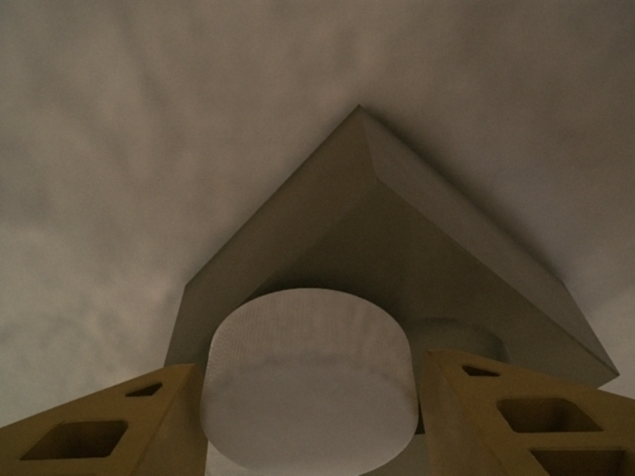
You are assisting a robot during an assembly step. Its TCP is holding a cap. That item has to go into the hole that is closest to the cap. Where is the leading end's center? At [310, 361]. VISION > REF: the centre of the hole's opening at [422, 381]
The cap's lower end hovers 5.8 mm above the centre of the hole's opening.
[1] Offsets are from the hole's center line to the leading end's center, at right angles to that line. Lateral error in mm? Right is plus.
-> -21 mm
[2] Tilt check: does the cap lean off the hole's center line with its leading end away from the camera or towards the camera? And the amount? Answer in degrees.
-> Towards, 1°
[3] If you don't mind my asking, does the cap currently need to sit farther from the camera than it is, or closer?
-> farther
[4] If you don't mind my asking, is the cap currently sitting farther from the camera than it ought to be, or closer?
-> closer
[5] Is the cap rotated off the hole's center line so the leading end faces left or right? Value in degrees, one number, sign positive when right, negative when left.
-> 2
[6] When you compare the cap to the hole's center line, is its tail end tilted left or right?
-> Left
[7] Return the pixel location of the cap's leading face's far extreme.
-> [323, 419]
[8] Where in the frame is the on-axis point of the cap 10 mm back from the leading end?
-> [309, 408]
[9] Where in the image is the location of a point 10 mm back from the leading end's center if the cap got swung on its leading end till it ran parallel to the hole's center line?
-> [311, 407]
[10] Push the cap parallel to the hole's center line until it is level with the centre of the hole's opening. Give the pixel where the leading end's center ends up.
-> [309, 337]
